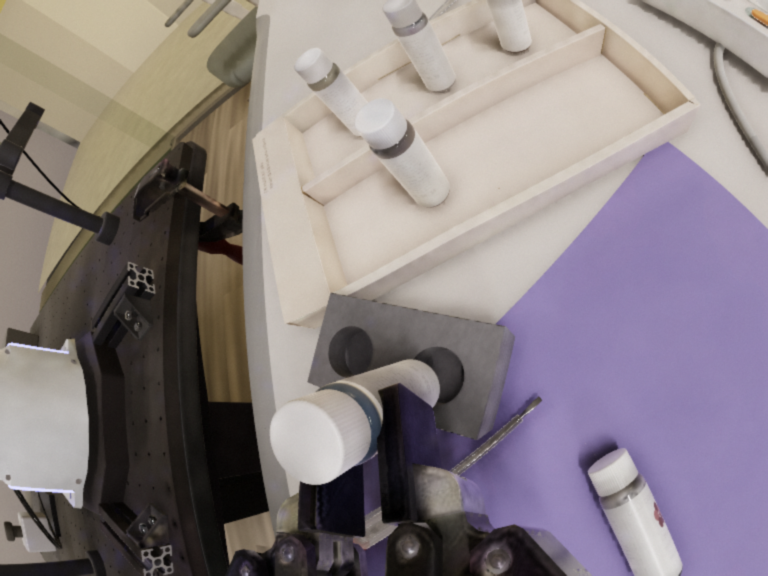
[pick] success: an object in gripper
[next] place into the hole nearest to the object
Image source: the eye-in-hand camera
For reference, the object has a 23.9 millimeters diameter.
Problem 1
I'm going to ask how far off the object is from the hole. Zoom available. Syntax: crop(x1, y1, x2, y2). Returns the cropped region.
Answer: crop(230, 260, 490, 520)
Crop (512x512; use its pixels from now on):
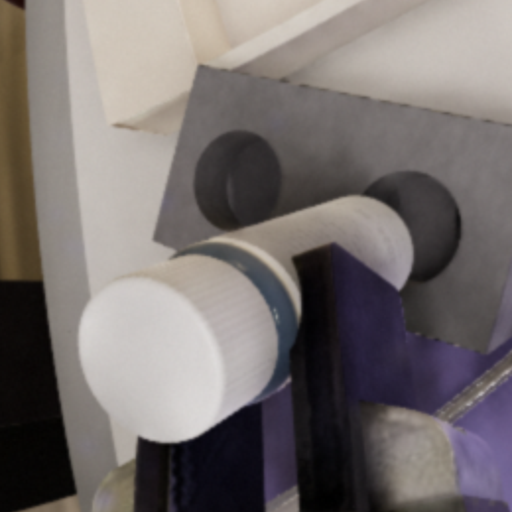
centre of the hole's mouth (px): [404, 228]
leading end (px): [361, 249]
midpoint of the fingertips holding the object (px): [269, 293]
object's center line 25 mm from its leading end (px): [317, 274]
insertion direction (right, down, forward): [0.45, 0.24, 0.86]
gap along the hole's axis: 9.1 mm
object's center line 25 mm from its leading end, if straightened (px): [309, 250]
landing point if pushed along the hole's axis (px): [377, 249]

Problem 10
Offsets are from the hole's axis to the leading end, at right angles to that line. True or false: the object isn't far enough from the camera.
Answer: False

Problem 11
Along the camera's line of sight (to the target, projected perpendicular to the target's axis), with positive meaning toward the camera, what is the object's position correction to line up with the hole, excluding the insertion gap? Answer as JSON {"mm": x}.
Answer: {"mm": 6.4}

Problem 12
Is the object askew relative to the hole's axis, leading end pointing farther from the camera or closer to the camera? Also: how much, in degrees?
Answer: 4° farther

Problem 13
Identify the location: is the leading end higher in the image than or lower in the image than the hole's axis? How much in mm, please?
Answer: 4.8 mm lower

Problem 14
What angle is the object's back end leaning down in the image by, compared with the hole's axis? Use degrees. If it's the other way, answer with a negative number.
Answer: 10
